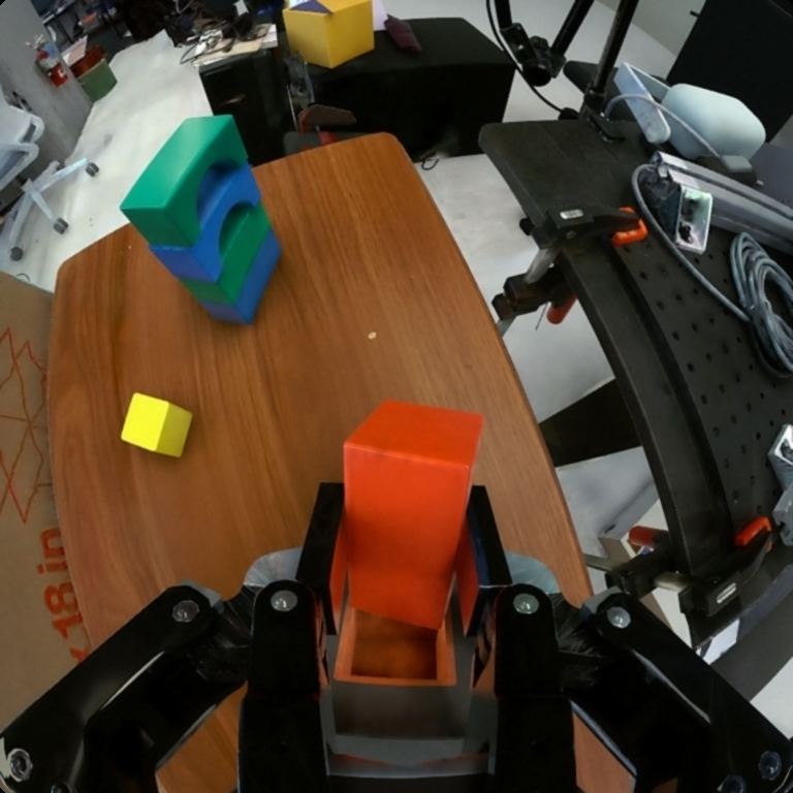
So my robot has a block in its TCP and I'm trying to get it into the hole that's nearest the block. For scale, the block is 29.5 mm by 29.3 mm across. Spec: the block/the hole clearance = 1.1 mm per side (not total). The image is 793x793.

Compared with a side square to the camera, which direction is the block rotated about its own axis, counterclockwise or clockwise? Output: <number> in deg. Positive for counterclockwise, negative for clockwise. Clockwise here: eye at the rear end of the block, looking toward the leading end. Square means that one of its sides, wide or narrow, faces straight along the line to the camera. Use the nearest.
-12

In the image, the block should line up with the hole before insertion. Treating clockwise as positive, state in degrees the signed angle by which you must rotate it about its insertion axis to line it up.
-15°

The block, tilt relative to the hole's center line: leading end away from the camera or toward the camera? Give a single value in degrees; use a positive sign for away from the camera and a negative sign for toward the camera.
1

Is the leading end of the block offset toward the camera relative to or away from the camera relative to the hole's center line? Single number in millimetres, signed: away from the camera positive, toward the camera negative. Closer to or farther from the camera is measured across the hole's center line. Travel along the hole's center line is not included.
14.0

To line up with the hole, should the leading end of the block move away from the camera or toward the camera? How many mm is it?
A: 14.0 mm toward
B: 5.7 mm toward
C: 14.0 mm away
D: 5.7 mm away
A

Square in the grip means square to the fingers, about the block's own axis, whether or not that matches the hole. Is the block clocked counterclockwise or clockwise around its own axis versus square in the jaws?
Clockwise
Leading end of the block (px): [407, 587]
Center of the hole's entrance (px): [397, 637]
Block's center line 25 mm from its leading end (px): [412, 533]
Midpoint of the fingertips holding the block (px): [402, 508]
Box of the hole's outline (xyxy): [342, 599, 448, 679]
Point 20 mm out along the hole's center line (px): [400, 600]
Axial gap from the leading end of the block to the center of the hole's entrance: 10.4 mm
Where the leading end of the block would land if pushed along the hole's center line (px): [405, 606]
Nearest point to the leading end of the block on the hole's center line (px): [398, 619]
